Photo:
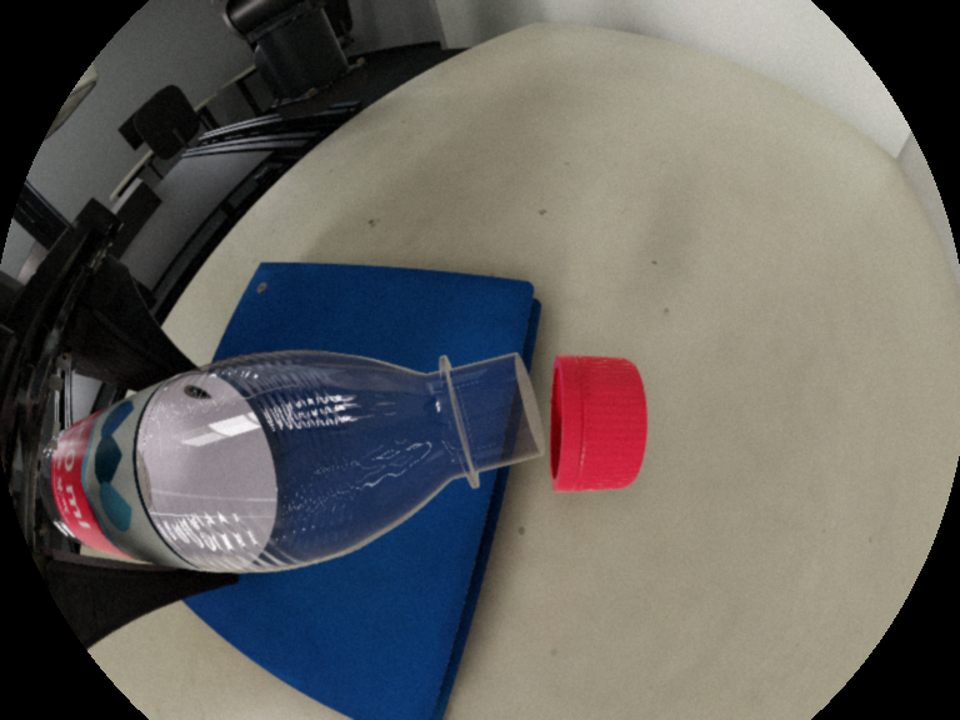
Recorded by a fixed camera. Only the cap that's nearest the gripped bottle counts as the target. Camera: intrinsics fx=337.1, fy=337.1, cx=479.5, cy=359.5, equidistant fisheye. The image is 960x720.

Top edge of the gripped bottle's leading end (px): (515, 353)
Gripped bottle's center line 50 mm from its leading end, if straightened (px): (339, 396)
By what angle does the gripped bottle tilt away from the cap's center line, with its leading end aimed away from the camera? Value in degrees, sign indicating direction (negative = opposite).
6.0
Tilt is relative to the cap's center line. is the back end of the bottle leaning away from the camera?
no
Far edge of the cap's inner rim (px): (550, 421)
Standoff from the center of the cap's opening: 6 mm
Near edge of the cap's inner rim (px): (562, 425)
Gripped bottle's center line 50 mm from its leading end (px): (334, 449)
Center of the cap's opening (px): (555, 423)
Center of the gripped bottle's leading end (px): (529, 404)
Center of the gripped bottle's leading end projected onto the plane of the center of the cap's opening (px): (555, 404)
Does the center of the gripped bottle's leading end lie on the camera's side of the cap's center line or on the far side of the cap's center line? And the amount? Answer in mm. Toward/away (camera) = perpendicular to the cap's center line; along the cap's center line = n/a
Can't tell exactly from this view: somewhere between 3 mm to the camera's side and 9 mm to the far side. I'd look again from closer, or from another side.
